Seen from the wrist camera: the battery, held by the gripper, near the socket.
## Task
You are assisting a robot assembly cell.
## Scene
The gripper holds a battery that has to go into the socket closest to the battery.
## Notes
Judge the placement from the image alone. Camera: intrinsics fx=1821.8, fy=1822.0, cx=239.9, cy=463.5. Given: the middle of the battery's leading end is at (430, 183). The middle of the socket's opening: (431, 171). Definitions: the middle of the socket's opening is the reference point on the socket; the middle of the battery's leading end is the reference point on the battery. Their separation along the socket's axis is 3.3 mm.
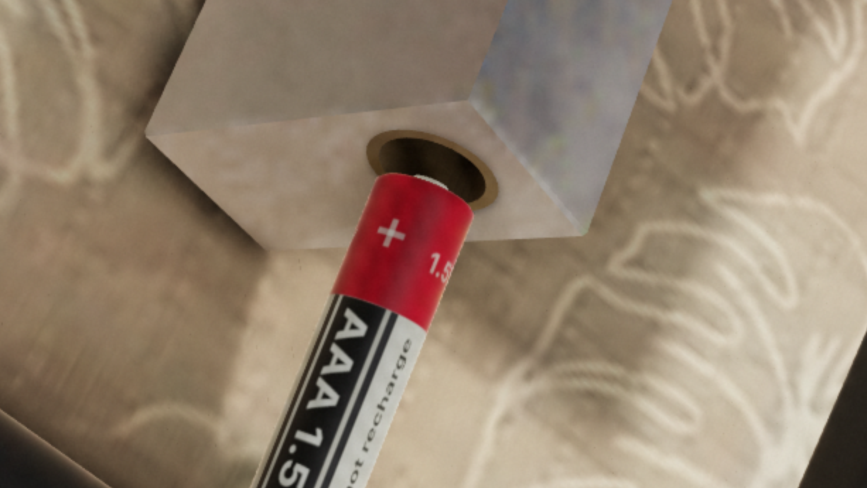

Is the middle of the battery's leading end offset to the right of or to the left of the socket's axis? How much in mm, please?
right, 0.3 mm
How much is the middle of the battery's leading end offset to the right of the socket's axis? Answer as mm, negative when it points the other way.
0.3
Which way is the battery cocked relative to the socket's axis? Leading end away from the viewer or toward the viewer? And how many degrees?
toward, 13.9°
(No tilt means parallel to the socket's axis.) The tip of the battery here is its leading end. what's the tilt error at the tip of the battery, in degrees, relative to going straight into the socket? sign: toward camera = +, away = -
+13.9°
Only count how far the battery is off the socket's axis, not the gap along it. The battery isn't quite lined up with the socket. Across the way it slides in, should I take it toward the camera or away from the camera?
away
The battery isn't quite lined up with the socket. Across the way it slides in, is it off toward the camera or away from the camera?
toward
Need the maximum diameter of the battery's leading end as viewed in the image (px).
103 px
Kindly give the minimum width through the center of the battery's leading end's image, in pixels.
27 px
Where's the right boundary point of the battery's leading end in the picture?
(478, 202)
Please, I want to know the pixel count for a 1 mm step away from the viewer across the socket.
4.9
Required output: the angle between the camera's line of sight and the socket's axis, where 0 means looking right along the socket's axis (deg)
61.0°
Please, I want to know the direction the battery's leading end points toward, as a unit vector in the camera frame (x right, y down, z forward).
[0.38, -0.92, 0.08]
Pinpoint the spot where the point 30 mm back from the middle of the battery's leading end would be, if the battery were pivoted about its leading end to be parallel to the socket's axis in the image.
(323, 450)
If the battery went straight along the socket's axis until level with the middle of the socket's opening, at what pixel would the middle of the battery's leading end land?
(442, 155)
